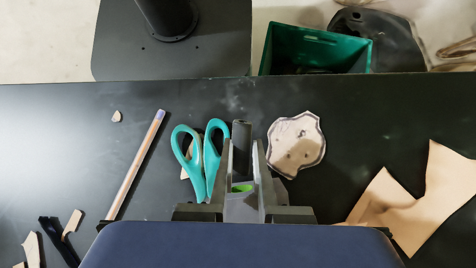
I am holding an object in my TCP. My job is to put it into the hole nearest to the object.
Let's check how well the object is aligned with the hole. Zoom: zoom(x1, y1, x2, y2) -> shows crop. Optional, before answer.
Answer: zoom(160, 90, 280, 210)
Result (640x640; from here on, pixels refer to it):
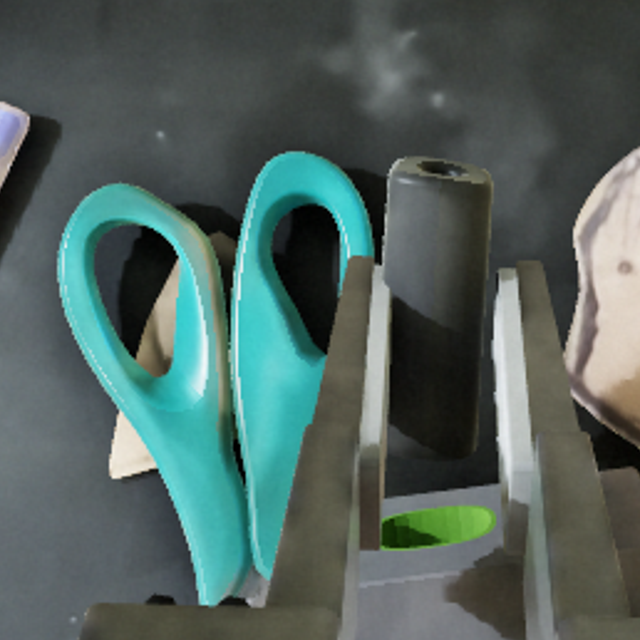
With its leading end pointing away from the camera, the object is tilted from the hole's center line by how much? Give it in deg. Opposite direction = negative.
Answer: 14
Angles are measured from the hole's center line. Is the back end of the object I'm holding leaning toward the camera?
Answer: Yes.
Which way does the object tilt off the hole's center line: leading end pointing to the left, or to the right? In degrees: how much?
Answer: left, 11 degrees
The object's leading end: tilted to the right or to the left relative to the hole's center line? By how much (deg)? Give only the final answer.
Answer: left, 11 degrees
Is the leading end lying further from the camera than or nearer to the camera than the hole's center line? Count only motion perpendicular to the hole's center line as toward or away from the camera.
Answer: further
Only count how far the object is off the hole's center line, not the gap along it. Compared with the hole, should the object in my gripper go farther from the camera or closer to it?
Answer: It should go closer to the camera.
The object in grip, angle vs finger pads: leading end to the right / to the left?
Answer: left
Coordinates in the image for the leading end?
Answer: [423, 438]
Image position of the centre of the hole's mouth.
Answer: [432, 526]
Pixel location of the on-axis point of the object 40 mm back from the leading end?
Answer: [440, 221]
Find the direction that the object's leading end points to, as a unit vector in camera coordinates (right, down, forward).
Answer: [-0.07, 0.94, 0.33]
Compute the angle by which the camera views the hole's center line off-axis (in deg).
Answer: 71 degrees
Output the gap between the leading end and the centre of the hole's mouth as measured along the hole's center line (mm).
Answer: 14.0 mm
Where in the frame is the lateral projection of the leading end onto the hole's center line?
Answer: [421, 447]
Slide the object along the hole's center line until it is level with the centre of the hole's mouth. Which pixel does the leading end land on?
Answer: [433, 516]
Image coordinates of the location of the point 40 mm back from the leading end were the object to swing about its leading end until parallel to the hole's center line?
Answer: [393, 211]
